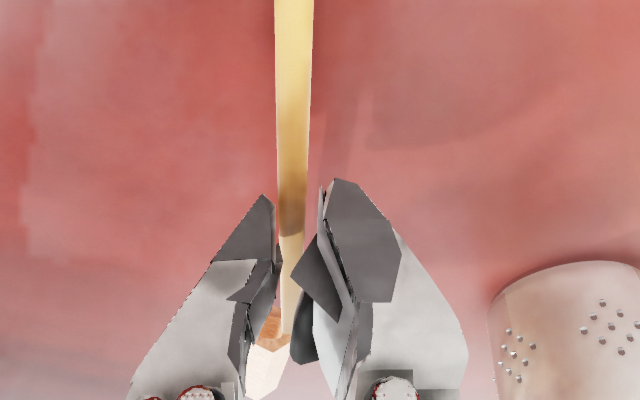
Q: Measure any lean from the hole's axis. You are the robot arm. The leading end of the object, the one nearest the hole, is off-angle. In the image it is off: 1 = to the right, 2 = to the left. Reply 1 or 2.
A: 1

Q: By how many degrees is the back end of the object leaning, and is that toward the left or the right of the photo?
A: 7°, toward the left.

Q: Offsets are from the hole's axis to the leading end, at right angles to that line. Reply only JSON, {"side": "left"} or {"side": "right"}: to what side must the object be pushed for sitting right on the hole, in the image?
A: {"side": "left"}

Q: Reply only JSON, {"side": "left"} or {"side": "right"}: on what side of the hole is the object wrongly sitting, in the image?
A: {"side": "right"}

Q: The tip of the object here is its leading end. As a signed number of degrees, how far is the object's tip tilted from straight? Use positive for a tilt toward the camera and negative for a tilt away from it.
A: -8°

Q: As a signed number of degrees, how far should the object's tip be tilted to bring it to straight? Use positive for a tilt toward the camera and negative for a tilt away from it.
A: +8°

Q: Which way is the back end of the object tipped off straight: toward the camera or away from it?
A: The back end is tipped toward the camera.
